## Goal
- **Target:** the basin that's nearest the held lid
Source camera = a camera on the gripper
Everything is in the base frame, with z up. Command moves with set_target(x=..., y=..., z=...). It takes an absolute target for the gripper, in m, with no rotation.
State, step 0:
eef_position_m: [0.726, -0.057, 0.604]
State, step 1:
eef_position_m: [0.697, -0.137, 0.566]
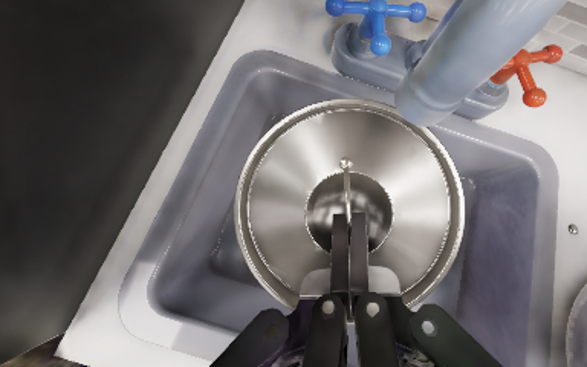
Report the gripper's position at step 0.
[0.726, -0.057, 0.604]
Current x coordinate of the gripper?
0.697
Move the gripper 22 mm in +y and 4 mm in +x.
set_target(x=0.701, y=-0.115, z=0.566)
